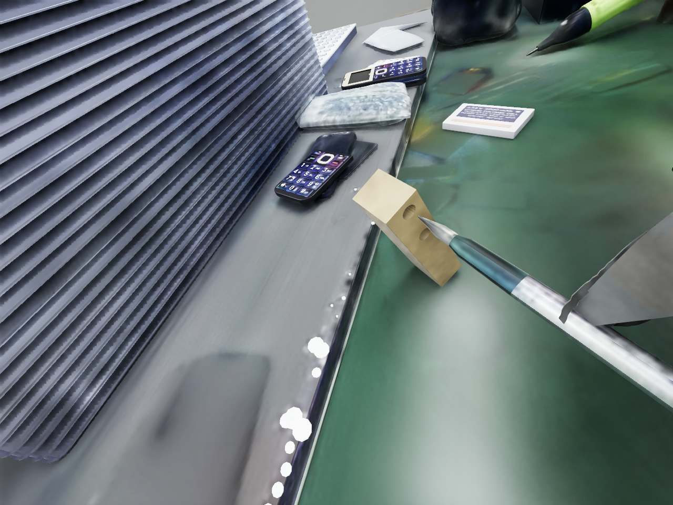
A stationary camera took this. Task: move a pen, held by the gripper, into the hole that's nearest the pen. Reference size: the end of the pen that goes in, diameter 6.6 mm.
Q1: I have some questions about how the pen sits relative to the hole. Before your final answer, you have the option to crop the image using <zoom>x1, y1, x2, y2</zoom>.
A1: <zoom>390, 180, 490, 280</zoom>
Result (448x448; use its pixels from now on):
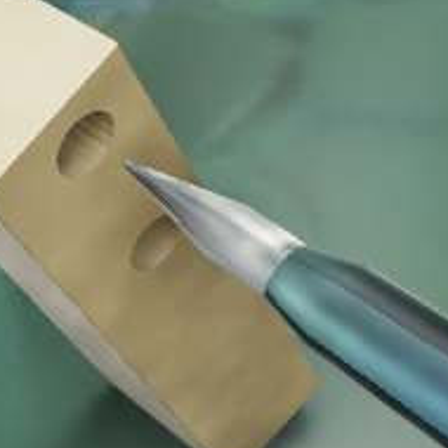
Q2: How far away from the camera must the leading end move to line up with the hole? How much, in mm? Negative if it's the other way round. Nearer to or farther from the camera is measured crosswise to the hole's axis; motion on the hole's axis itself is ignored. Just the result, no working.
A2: -3.0
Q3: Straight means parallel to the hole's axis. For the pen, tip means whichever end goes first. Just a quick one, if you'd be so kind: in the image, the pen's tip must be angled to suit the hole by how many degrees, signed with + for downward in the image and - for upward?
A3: +2°
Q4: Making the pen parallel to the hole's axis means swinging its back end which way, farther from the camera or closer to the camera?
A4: Closer
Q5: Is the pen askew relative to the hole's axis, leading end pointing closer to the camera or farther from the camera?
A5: Closer
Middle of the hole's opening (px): (85, 145)
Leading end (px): (126, 163)
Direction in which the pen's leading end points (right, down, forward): [-0.56, -0.58, 0.60]
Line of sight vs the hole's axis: 54 deg
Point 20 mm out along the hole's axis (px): (219, 231)
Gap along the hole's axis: 3.9 mm
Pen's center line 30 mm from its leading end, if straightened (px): (346, 303)
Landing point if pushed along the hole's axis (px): (102, 148)
